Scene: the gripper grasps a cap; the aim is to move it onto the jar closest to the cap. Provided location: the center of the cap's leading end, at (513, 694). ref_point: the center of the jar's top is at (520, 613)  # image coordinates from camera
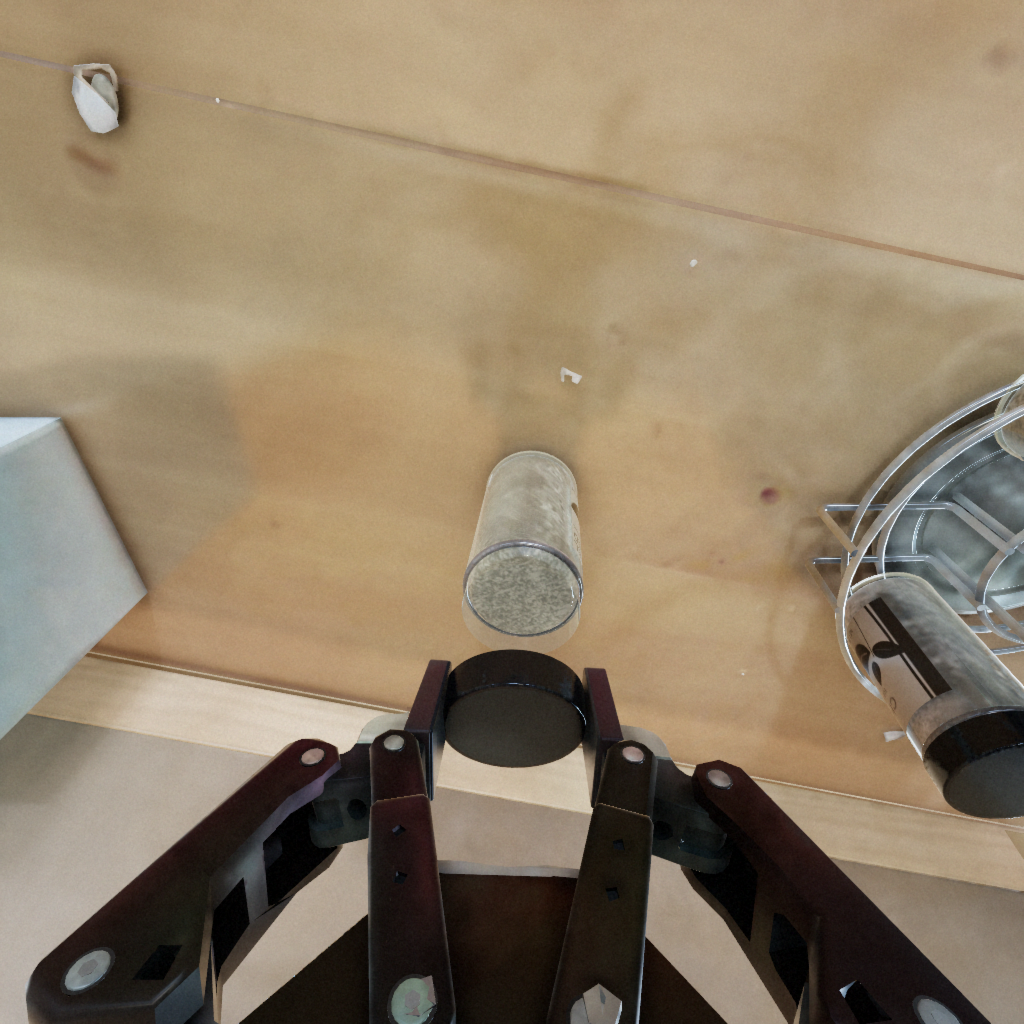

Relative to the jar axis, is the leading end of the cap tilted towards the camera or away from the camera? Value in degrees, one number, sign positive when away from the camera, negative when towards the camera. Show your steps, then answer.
If it were straight, the cap would be seen about 50° from end-on
It's seen about 55° from end-on
Its rear end leans 55 - 50 = 5° away from the camera, so its leading end points towards the camera
So: -5

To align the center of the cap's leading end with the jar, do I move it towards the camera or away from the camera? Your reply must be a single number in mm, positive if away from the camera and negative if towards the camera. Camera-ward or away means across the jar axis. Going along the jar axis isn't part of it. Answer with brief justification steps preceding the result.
Leading end at (513, 694), jar at (520, 613)
Gap along the axis ≈ 20.4 mm
Pushed straight on, it lands at (518, 647)
Its miss has a component of 34.1 px away from the camera
Scale that way ≈ 2.14 px/mm
Offset = 34.1 / 2.14 = 15.9 mm
So: -15.9

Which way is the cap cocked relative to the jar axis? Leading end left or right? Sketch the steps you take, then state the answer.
Leading end at (513, 694)
10 mm back along its center line: (513, 723)
If it were straight, that would be at (511, 721)
The difference has a component of 1.9 px right
At about 3.3 px/mm, that's 1.9 / 3.3 = 0.6 mm
Its rear end leans asin(0.6 / 10) = 3° that way, so its leading end points left
So: Left

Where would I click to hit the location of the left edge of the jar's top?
(461, 607)

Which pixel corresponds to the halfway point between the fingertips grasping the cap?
(515, 685)

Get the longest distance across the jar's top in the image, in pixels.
119 px

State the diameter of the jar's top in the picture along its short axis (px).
90 px

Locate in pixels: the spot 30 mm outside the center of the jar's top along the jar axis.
(513, 684)
